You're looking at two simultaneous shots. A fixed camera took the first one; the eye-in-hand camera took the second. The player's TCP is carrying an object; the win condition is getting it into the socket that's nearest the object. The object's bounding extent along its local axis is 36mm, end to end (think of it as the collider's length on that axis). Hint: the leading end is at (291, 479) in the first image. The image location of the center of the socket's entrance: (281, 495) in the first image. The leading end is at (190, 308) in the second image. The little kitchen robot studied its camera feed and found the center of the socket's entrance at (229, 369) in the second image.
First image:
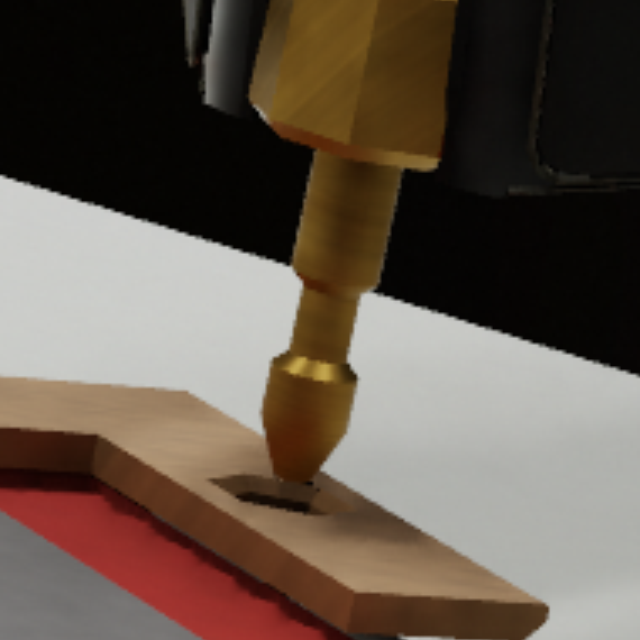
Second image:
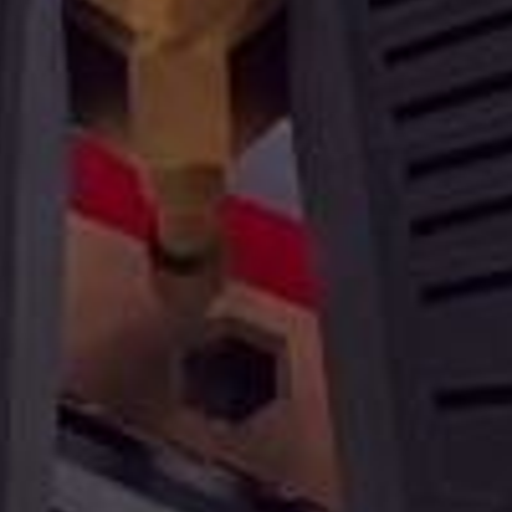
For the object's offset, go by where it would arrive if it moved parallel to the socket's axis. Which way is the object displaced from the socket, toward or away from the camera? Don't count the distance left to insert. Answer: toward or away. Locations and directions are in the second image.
away

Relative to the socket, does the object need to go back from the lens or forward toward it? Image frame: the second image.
Forward toward the lens, 3.9 mm.
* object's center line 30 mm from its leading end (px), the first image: (382, 48)
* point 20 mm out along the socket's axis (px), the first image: (339, 209)
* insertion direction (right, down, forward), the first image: [-0.20, 0.96, 0.21]
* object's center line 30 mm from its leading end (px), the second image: (176, 27)
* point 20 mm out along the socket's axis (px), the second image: (226, 193)
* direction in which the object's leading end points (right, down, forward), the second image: [0.03, 0.78, 0.63]
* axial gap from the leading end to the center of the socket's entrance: 2.2 mm
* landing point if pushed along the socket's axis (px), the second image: (191, 327)
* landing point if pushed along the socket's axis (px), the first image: (285, 511)
